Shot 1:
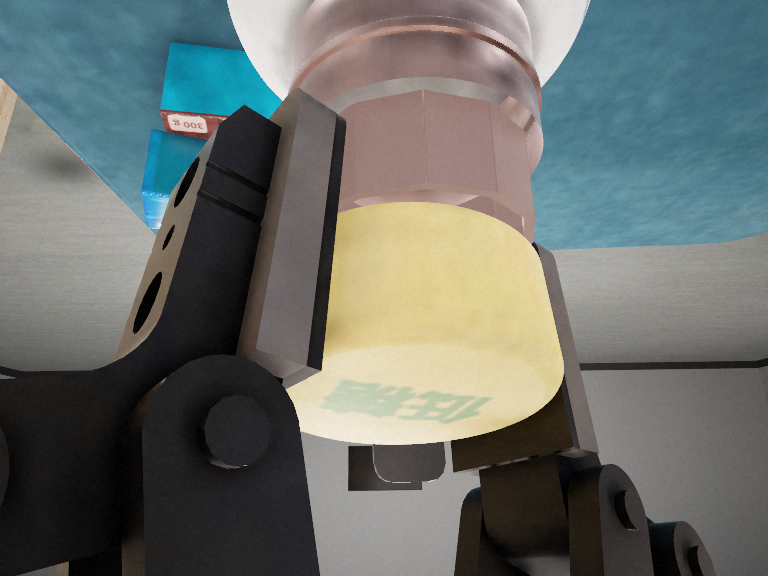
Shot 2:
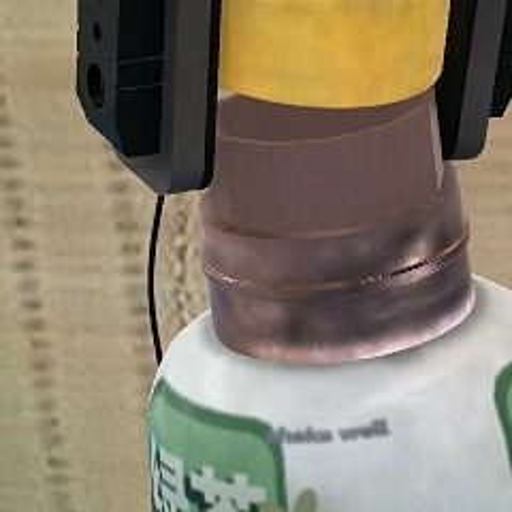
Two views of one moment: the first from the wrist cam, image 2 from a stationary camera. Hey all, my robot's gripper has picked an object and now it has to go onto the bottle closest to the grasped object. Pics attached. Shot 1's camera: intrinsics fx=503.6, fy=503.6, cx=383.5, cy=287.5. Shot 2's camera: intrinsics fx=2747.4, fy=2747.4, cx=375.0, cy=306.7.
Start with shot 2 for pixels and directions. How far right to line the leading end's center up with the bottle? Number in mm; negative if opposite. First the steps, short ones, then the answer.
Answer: Leading end at (304, 52), bottle at (317, 105)
Gap along the axis ≈ 7.4 mm
Pushed straight on, it lands at (310, 100)
Its miss has a component of 5.8 px left
Scale that way ≈ 6.82 px/mm
Offset = 5.8 / 6.82 = 0.9 mm
So: 0.9
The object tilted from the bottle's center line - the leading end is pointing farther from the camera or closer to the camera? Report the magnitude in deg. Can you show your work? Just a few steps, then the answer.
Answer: If it were straight, the object would be seen about 74° from end-on
It's seen about 68° from end-on
Its tail end leans 74 - 68 = 6° closer to the camera, so its leading end points farther from the camera
So: farther, 6 degrees
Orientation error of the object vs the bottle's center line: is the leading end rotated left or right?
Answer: left
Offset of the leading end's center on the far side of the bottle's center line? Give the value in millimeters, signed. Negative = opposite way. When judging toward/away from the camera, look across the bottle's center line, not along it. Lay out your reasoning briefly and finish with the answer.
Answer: Shot 2: leading end at (304, 52), bottle at (317, 105)
Shot 1: leading end at (401, 294), bottle at (417, 243)
Let g be the gap along the axis, d the offset away from shot 2's camera, and s the offset to the right in shot 2
s ≈ -0.8 mm
In shot 2 it looks 7.9 mm out along the axis: 0.96 g + 0.29 d = 7.9
In shot 1 it looks -2.6 mm across the axis (right is positive): -0.94 d - 0.34 s = -2.6
Solving: g = 7.3 mm, d = 3.1 mm
So: 3.1
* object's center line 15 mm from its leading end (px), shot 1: (406, 390)
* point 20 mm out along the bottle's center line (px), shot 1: (422, 377)
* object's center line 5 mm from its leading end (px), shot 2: (307, 20)
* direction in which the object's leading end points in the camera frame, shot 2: [-0.12, 0.88, 0.46]
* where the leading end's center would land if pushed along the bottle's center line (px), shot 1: (400, 248)
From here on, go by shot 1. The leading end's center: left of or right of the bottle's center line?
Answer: left
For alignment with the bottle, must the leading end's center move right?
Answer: yes
